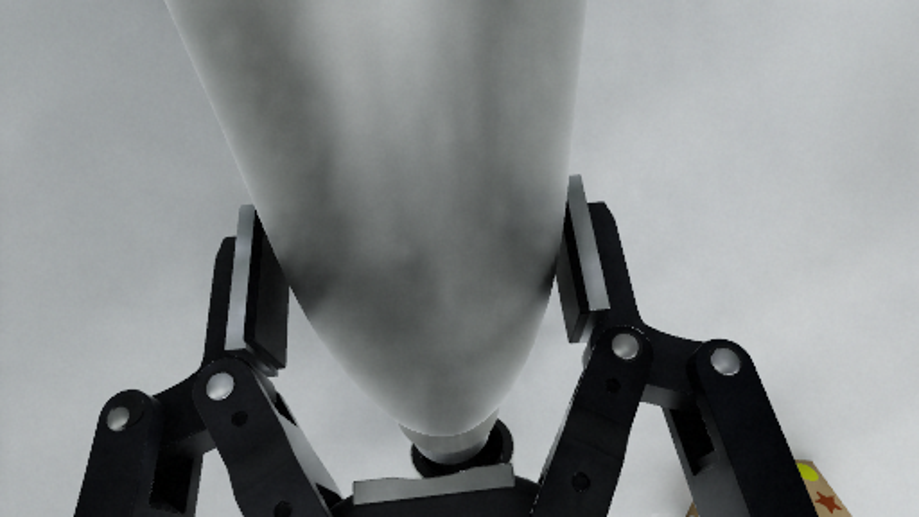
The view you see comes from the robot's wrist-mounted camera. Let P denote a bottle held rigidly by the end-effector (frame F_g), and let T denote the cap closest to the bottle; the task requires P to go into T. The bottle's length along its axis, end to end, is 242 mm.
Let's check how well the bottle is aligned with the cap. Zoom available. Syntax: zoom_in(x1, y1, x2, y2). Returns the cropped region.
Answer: zoom_in(220, 37, 700, 517)
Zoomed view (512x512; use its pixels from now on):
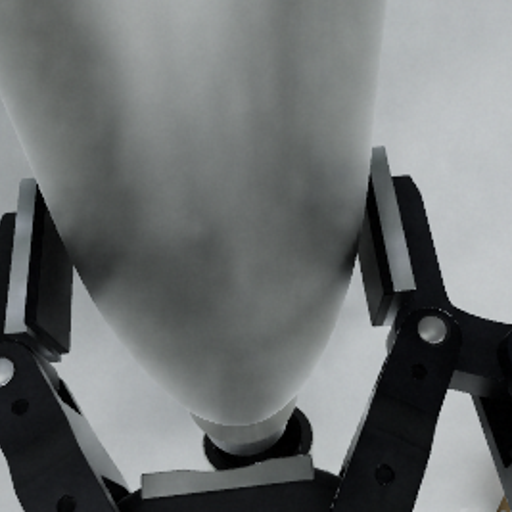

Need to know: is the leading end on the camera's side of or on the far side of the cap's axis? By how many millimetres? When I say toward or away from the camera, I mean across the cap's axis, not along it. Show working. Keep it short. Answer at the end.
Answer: Leading end at [245, 413], cap at [257, 433]
Gap along the axis ≈ 8.9 mm
Pushed straight in, it lands at [247, 430]
Its miss has a component of 4.4 px away from the camera
Scale that way ≈ 2.0 px/mm
Offset = 4.4 / 2.0 = 2.2 mm
Answer: far side, 2.2 mm

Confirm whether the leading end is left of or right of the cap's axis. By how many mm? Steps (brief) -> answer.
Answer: Leading end at [245, 413], cap at [257, 433]
Gap along the axis ≈ 8.9 mm
Pushed straight in, it lands at [247, 430]
Its miss has a component of 9.7 px left
Scale that way ≈ 2.62 px/mm
Offset = 9.7 / 2.62 = 3.7 mm
Answer: left, 3.7 mm

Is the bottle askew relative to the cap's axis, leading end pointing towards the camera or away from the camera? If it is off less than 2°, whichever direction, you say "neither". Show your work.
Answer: If it were straight, the bottle would be seen about 45° from end-on
It's seen about 25° from end-on
Its back end leans 45 - 25 = 20° towards the camera, so its leading end points away from the camera
Answer: away

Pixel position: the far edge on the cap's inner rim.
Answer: [253, 401]

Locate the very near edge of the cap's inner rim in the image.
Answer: [262, 469]

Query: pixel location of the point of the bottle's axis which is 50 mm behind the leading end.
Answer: [235, 344]

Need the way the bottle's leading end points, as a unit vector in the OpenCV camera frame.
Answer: [0.05, 0.65, 0.76]
